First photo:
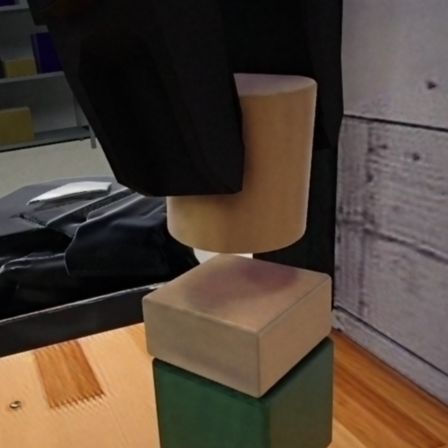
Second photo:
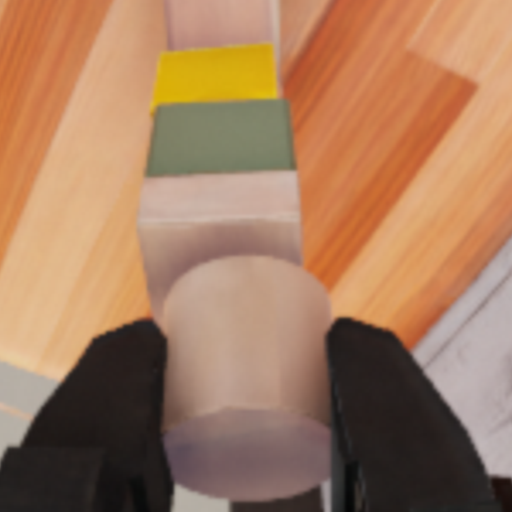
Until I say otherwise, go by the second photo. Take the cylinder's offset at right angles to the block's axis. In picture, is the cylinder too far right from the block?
Yes

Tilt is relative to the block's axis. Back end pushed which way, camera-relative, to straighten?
Toward the camera.

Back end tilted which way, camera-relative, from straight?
Away from the camera.

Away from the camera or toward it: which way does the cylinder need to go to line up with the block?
away

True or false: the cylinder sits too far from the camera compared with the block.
False
